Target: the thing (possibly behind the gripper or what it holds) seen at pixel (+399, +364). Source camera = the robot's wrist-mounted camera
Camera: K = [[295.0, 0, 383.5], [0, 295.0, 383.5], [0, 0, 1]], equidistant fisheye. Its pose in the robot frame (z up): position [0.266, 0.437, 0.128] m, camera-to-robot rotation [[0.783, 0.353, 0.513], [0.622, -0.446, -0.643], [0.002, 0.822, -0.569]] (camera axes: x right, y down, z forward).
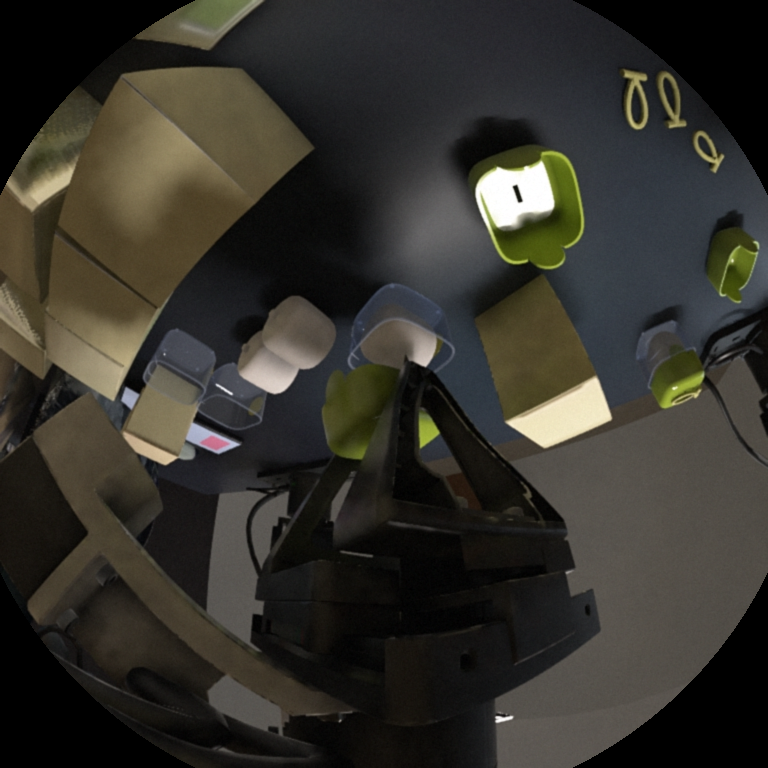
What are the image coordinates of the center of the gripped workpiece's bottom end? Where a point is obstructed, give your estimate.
(375, 384)

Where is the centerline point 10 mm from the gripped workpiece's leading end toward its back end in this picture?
(379, 402)

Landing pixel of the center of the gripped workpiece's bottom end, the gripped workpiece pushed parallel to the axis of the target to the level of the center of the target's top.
(376, 360)

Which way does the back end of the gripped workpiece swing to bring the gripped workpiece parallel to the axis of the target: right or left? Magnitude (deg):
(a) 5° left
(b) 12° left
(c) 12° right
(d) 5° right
b

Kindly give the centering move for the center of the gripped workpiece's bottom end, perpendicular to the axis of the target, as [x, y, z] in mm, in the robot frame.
[10.9, 4.8, 0.0]

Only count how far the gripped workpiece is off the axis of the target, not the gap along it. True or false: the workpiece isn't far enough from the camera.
True

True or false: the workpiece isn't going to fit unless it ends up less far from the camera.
False

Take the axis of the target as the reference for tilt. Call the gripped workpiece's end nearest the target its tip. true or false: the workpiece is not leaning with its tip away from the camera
false

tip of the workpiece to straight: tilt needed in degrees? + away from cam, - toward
-3°

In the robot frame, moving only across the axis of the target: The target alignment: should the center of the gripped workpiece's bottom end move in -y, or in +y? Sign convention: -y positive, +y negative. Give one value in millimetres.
-4.8

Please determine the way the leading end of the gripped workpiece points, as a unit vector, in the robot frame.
[-0.13, -0.17, -0.98]

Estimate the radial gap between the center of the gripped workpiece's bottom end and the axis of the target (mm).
11.9 mm
